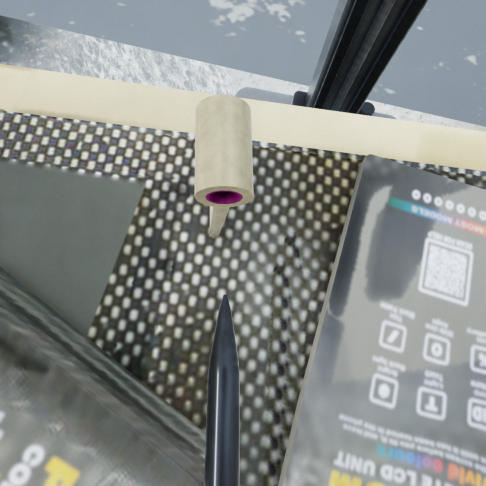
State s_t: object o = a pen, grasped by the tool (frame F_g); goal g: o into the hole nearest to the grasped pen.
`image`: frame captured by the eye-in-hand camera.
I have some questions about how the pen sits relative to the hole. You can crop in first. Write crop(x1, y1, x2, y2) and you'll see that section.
crop(120, 150, 380, 410)
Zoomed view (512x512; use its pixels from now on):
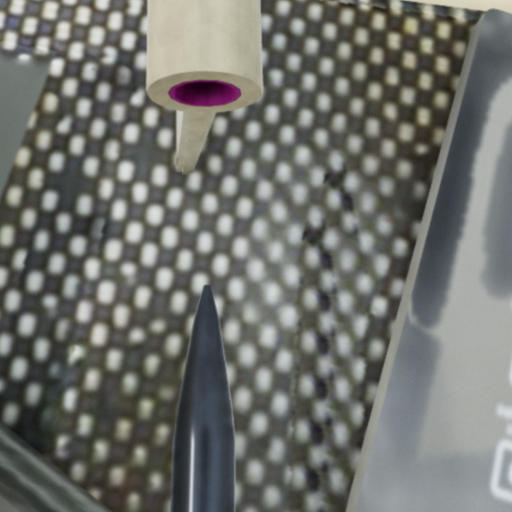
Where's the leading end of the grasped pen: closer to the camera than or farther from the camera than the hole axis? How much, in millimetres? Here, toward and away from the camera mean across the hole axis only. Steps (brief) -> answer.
Leading end at (207, 285), hole at (204, 93)
Gap along the axis ≈ 29.6 mm
Pushed straight in, it lands at (205, 107)
Its miss has a component of 13.5 px farther from the camera
Scale that way ≈ 2.16 px/mm
Offset = 13.5 / 2.16 = 6.2 mm
Answer: 6.2 mm farther
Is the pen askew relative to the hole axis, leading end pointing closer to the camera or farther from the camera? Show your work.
If it were straight, the pen would be seen about 86° from end-on
It's seen about 81° from end-on
Its rear end leans 86 - 81 = 5° closer to the camera, so its leading end points farther from the camera
Answer: Farther
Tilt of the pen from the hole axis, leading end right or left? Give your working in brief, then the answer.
Leading end at (207, 285)
20 mm back along its center line: (204, 421)
If it were straight, that would be at (208, 420)
The difference has a component of 3.7 px left
At about 6.74 px/mm, that's 3.7 / 6.74 = 0.5 mm
Its rear end leans asin(0.5 / 20) = 1° that way, so its leading end points right
Answer: Right
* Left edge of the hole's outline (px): (172, 93)
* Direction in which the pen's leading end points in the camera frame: [0.00, -0.95, 0.32]
